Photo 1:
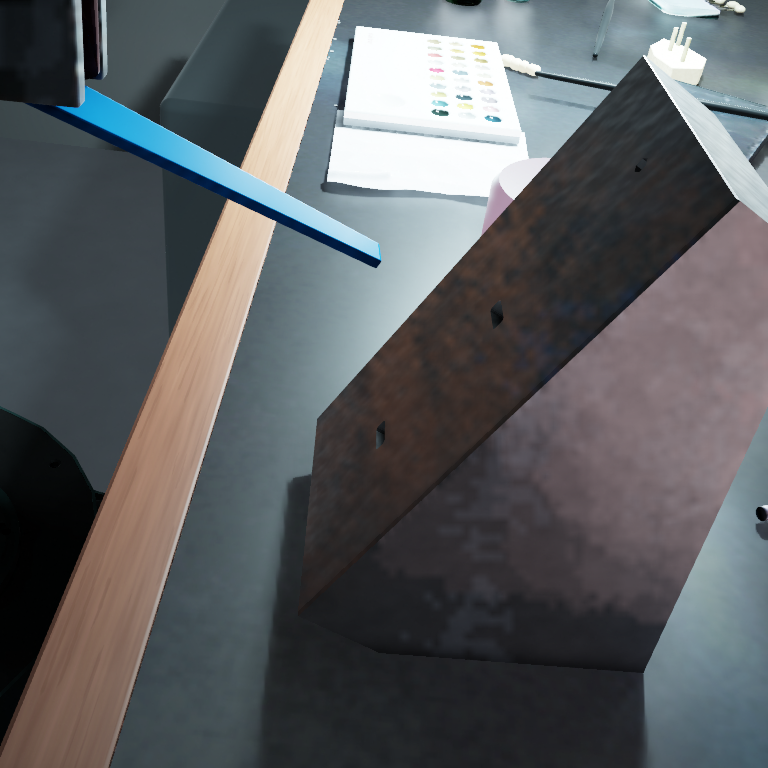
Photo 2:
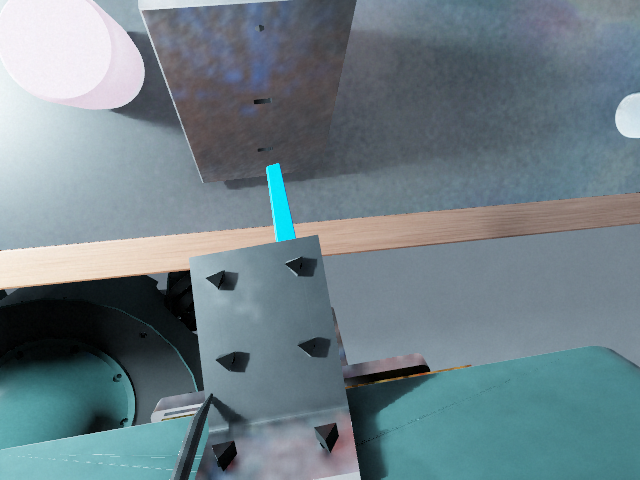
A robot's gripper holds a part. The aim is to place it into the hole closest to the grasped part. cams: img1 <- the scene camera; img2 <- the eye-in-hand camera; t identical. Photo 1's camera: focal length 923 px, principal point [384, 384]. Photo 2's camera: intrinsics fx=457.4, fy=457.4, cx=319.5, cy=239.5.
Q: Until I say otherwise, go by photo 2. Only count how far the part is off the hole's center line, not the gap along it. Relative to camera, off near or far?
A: Far
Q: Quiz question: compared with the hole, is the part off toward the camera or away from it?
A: Away from it
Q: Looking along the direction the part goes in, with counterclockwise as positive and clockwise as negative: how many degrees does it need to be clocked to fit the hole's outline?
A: 9.0°
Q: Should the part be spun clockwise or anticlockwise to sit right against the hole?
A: anticlockwise
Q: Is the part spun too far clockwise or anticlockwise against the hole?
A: clockwise
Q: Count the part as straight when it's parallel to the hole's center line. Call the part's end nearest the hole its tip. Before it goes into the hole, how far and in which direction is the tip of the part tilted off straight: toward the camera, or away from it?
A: 5.7° toward the camera
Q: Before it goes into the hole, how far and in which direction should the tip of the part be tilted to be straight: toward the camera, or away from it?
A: 5.7° away from the camera
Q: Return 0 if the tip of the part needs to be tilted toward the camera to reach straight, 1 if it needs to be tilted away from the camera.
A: 1
